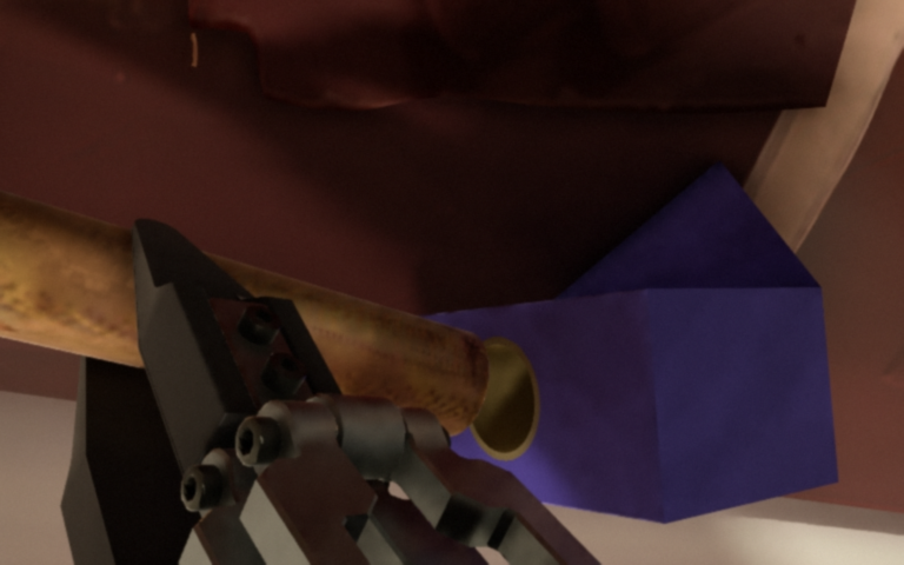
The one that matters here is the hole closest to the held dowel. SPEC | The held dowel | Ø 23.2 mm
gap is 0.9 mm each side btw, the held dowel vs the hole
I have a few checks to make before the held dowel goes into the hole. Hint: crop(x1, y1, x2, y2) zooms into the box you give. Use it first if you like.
crop(170, 155, 580, 565)
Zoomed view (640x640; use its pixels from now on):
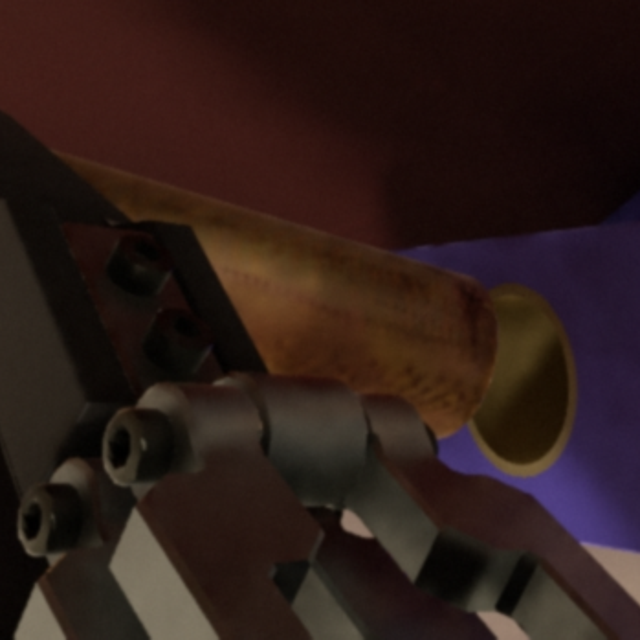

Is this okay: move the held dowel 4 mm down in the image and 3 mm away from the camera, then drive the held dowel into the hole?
Not yet. Tilt the held dowel's rear end 16° down in the image, pivoting on its leading end. Then make that move, and push it straight in.
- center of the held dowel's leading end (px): (452, 357)
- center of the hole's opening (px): (513, 379)
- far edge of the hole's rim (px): (464, 383)
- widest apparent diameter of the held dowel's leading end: 165 px
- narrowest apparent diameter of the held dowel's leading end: 90 px
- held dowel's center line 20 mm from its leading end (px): (332, 325)
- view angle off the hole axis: 52°
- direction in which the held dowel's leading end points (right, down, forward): [0.81, 0.27, 0.51]
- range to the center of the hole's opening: 20.4 cm
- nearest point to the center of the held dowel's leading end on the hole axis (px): (443, 386)
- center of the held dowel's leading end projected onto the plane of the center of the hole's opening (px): (522, 351)
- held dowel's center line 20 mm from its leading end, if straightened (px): (331, 367)
